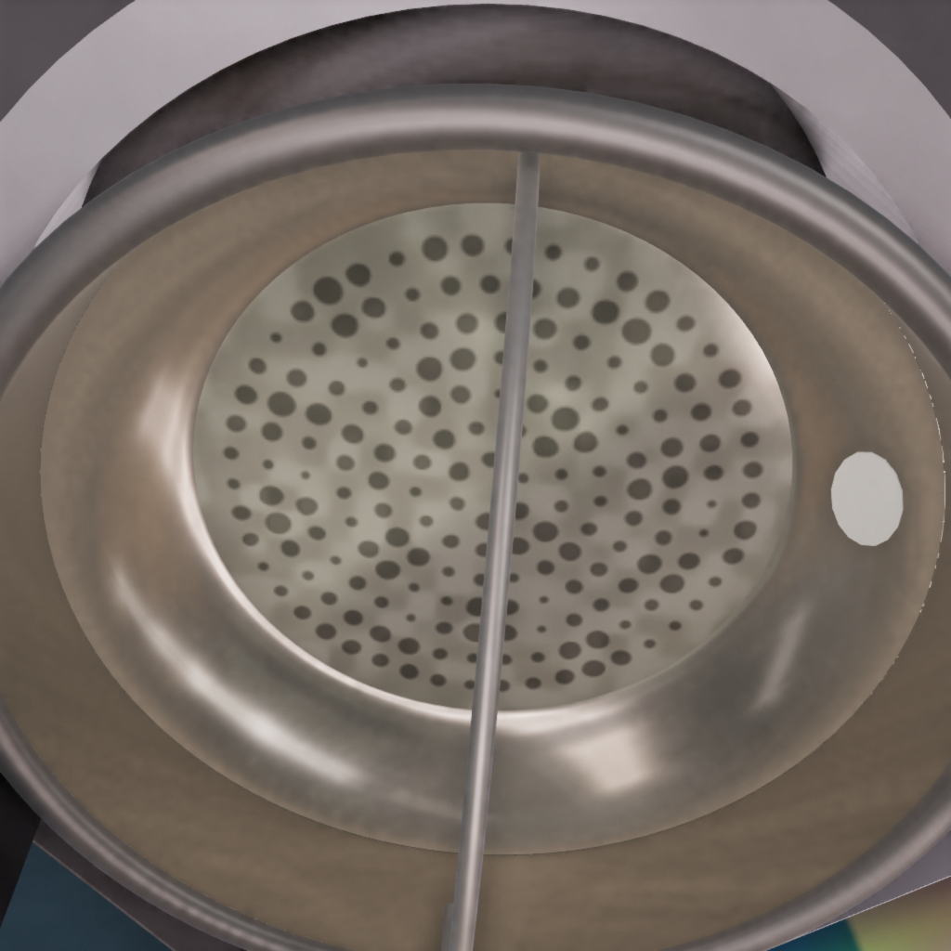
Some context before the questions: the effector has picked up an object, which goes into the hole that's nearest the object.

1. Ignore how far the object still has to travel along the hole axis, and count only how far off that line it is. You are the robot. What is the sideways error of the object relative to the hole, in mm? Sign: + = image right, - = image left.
+0.7 mm

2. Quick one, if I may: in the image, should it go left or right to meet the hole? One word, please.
left

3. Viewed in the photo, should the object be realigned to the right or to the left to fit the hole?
Left

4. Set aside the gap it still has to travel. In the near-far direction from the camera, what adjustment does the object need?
Move it farther from the camera.

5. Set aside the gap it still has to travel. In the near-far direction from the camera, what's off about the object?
It's too near the camera.

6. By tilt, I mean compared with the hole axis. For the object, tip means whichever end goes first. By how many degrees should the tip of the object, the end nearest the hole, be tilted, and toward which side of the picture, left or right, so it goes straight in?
6.0° to the left

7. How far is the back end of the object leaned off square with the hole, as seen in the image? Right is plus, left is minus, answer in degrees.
-6.0°
